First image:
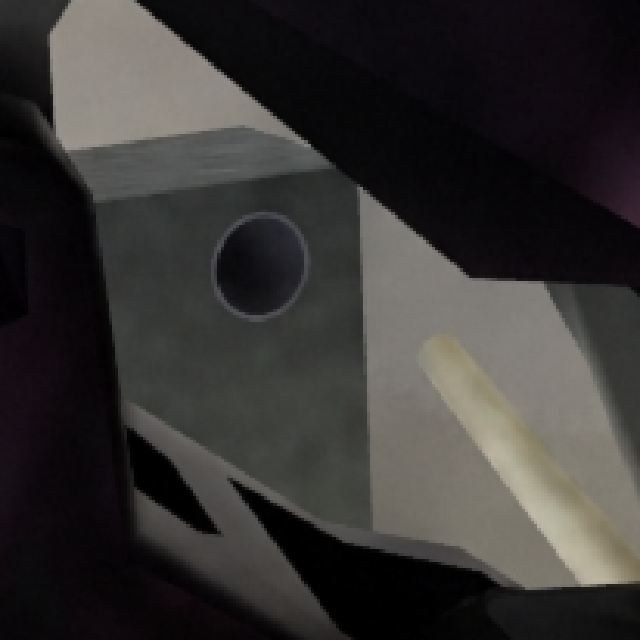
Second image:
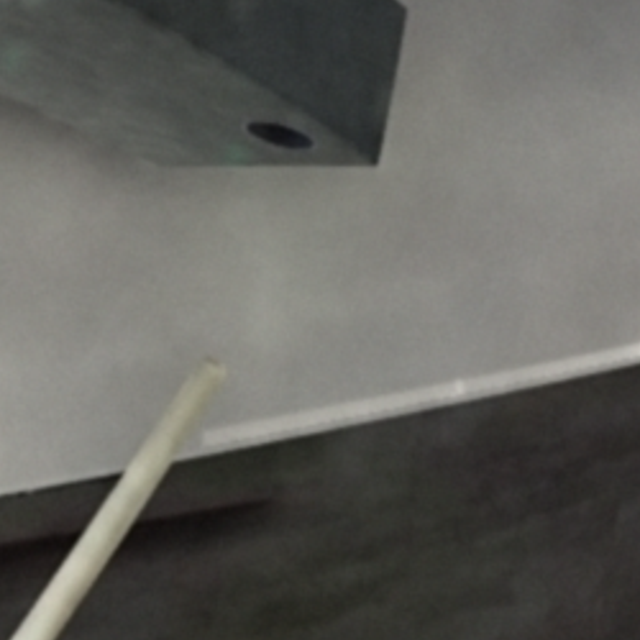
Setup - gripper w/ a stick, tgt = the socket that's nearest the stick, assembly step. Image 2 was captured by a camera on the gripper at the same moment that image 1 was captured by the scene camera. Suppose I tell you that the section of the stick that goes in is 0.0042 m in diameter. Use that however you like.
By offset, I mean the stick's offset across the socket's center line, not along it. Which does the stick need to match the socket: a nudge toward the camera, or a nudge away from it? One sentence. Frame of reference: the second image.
It needs a nudge toward the camera.
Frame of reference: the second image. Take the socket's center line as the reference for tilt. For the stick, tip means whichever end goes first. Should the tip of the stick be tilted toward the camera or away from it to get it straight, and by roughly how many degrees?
Away from the camera, 8°
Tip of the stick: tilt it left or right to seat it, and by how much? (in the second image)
Left by 17°
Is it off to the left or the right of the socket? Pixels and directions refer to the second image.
left
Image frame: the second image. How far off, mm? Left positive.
0.7 mm
